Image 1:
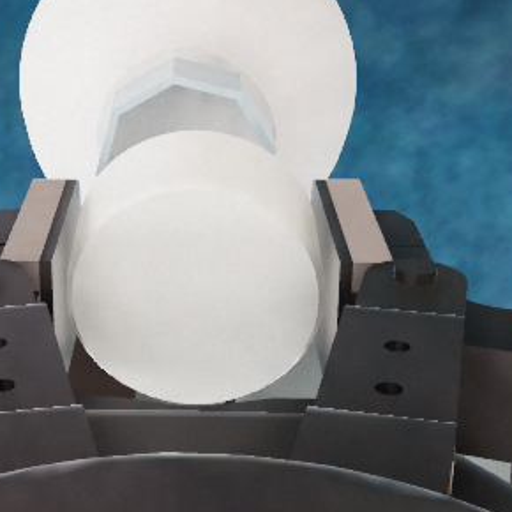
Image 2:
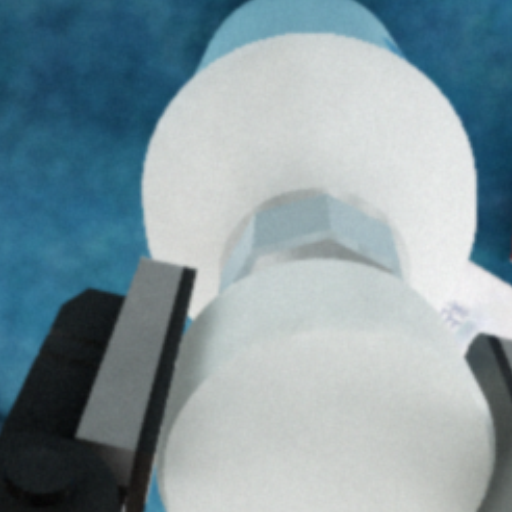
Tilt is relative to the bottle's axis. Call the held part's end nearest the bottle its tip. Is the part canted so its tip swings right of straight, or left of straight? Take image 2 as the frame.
Left
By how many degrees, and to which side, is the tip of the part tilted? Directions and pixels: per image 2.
3° to the left
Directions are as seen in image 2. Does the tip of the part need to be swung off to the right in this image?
Yes.
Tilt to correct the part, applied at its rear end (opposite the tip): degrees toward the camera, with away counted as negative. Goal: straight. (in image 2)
-6°
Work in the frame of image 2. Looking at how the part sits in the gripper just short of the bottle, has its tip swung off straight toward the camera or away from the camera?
Its tip has swung 6° away from the camera.
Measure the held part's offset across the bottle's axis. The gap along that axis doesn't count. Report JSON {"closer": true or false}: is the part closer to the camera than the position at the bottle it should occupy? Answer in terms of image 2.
{"closer": true}
